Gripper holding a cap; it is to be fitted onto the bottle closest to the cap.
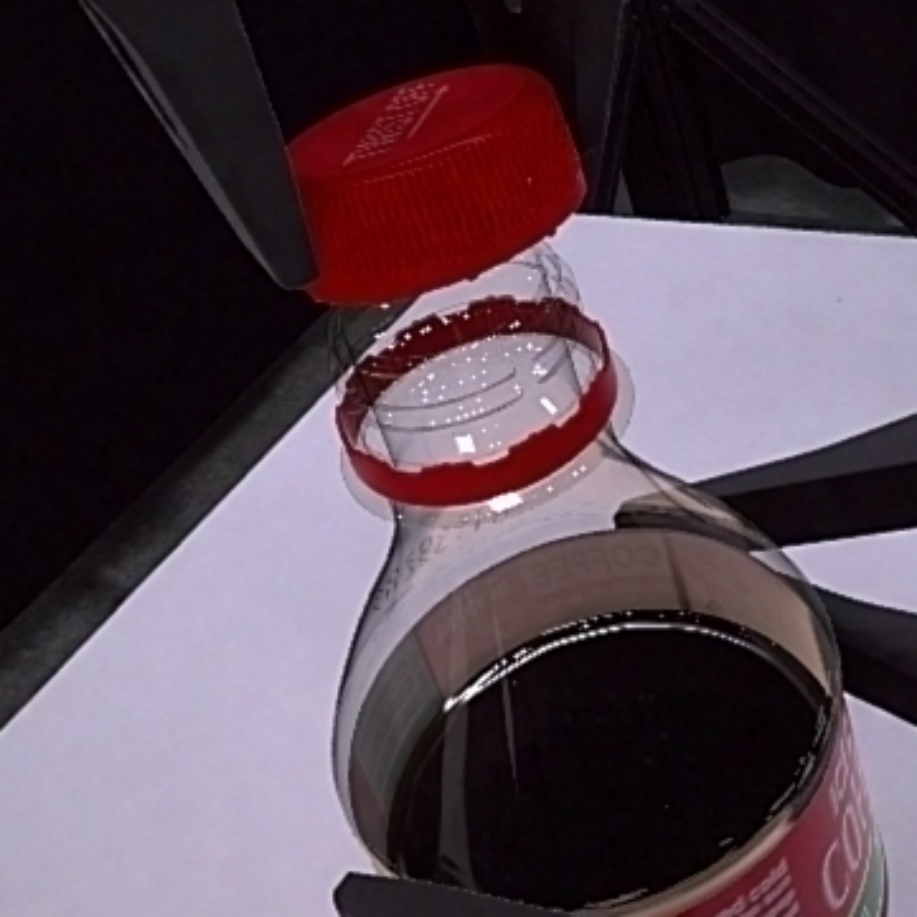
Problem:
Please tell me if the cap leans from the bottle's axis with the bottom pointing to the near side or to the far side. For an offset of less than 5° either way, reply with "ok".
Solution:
Near side
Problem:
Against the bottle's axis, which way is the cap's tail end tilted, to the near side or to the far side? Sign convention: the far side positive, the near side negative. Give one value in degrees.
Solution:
+7
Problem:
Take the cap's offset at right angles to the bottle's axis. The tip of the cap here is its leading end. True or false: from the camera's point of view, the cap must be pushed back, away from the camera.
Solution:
True
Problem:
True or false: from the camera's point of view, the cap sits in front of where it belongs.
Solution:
True
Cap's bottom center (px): [443, 233]
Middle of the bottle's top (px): [439, 290]
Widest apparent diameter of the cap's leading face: 301 px
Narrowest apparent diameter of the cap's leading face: 103 px
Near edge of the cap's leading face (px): [463, 286]
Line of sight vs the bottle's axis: 61°
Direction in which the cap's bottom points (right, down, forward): [0.32, 0.88, 0.34]
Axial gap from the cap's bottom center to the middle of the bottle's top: 7.0 mm
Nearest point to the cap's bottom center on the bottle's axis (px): [419, 233]
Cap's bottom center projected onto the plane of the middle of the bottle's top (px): [464, 291]
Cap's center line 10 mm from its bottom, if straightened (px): [413, 146]
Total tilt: 7°
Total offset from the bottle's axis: 2.9 mm
